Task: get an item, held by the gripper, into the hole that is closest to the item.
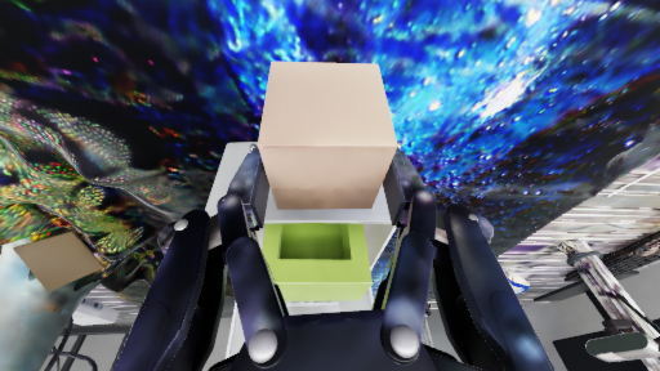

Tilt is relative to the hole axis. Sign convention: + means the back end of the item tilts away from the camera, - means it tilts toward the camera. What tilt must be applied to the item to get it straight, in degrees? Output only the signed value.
+9

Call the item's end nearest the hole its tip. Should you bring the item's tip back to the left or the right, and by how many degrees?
The left, 4°

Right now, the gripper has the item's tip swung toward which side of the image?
Right
